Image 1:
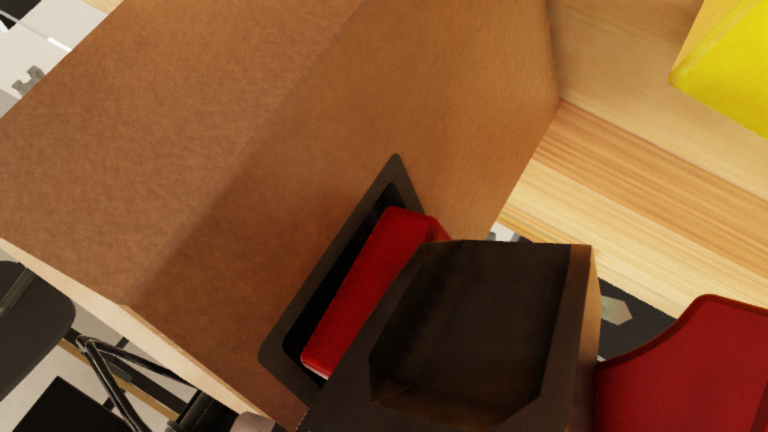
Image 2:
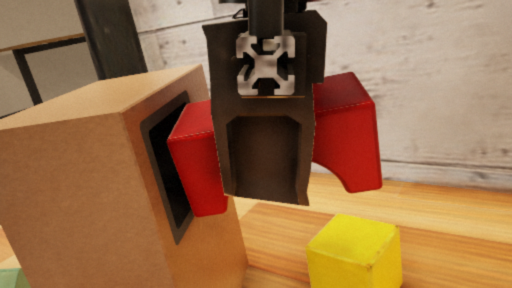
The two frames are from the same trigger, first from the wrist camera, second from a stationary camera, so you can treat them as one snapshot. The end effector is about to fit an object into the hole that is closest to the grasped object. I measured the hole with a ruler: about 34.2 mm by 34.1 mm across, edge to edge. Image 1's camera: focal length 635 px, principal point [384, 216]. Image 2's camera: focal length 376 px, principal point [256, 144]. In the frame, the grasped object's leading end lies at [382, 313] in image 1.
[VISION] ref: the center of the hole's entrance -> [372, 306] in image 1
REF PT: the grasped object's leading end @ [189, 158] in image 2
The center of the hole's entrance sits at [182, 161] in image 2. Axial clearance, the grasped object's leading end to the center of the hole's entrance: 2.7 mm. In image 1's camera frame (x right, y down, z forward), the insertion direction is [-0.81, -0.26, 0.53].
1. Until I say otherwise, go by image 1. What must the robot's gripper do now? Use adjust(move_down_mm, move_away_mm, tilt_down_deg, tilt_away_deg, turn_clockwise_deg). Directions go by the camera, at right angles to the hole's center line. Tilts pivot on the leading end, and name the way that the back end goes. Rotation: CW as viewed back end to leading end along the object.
adjust(-0.4, 0.4, 0, 6, 7)
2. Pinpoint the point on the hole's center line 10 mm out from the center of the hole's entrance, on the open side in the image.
[418, 326]
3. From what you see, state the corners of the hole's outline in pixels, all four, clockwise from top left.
[391, 177], [439, 278], [355, 422], [278, 346]
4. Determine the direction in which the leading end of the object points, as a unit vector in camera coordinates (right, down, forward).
[-0.76, -0.23, 0.61]
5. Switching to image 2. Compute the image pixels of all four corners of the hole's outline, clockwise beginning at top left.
[147, 131], [186, 100], [207, 182], [177, 231]
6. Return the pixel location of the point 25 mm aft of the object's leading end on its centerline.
[259, 145]
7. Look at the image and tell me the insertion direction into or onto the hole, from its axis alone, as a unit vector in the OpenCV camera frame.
[-0.97, 0.12, 0.21]
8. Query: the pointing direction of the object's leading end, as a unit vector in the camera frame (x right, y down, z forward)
[-0.97, 0.18, 0.13]
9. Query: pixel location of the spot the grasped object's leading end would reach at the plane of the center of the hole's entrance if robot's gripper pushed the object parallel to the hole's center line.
[182, 159]
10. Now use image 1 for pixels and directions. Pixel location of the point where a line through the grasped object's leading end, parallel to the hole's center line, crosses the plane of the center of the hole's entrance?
[370, 308]
